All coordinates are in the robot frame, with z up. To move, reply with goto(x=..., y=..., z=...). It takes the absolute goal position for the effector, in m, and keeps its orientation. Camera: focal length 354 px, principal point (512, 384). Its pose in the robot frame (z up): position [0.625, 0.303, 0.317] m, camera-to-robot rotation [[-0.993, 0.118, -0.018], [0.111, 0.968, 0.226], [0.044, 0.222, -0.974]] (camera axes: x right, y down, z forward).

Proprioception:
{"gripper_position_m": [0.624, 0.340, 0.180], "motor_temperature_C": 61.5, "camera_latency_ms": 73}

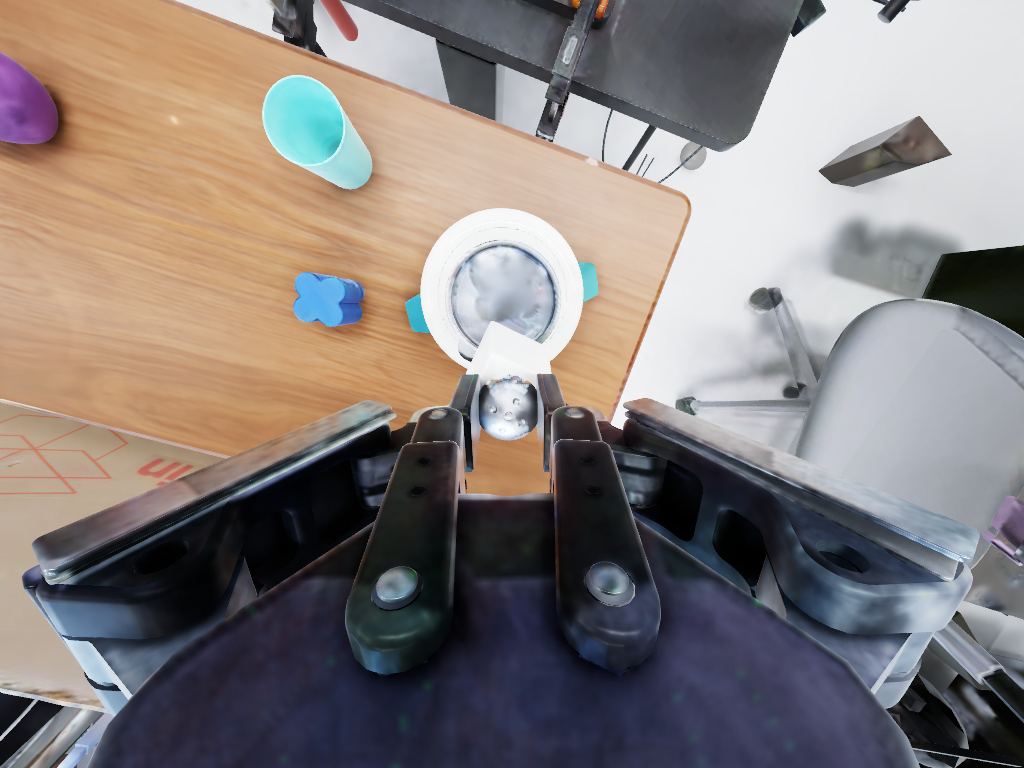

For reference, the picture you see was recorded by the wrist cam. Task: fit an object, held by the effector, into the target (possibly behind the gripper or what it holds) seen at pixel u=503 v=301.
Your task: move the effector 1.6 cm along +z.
goto(x=0.624, y=0.340, z=0.196)
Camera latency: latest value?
73 ms
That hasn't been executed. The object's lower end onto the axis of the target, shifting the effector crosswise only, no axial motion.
goto(x=0.622, y=0.307, z=0.180)
